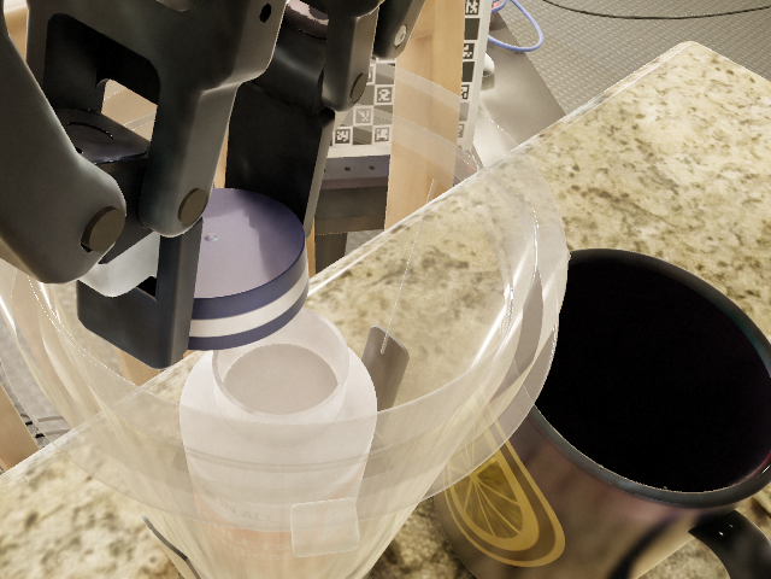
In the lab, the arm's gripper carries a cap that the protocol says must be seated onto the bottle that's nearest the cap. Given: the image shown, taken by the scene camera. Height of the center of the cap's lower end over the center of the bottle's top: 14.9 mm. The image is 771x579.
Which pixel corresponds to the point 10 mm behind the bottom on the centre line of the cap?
[213, 250]
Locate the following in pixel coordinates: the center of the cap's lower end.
[217, 286]
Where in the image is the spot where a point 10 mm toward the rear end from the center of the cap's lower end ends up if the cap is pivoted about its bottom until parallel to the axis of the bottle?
[215, 256]
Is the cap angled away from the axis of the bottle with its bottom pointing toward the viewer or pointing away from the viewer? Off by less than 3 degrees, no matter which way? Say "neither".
Toward
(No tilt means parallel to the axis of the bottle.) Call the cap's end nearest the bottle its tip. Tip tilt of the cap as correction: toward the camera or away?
As correction, the tip should be tilted 11° away from the camera.
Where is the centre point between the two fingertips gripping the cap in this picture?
[203, 282]
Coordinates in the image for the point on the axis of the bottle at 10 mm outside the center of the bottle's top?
[282, 333]
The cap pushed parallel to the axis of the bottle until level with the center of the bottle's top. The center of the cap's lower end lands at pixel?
[221, 326]
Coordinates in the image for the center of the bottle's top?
[282, 358]
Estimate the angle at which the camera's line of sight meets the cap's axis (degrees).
50 degrees
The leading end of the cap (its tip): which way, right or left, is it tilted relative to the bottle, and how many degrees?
Right, 2°
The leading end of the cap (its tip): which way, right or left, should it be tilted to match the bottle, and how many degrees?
Left, 2°
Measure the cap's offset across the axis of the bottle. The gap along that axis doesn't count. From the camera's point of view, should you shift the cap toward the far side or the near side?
The near side
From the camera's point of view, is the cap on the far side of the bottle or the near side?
The far side
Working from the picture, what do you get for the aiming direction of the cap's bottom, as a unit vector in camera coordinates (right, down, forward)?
[-0.06, 0.76, 0.65]
